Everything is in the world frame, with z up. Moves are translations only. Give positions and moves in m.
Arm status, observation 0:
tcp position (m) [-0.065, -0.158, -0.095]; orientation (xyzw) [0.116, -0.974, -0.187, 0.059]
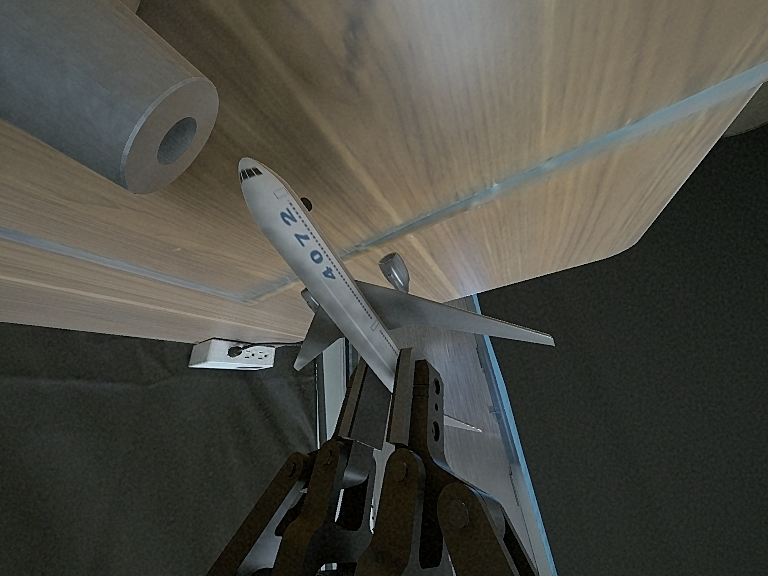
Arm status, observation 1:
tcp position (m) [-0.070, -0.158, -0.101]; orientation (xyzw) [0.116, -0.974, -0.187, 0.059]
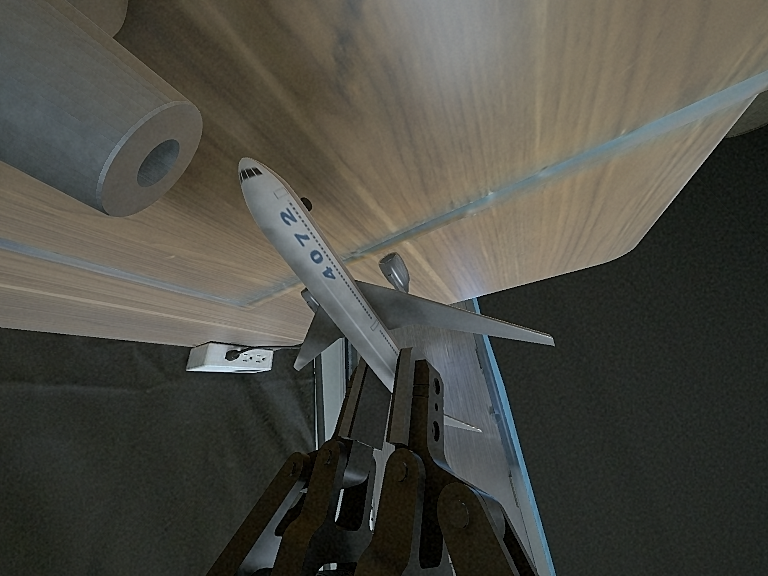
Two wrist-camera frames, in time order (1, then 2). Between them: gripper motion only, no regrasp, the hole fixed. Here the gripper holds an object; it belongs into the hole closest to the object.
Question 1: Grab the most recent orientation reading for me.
[0.116, -0.974, -0.187, 0.059]
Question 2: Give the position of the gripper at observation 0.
[-0.065, -0.158, -0.095]
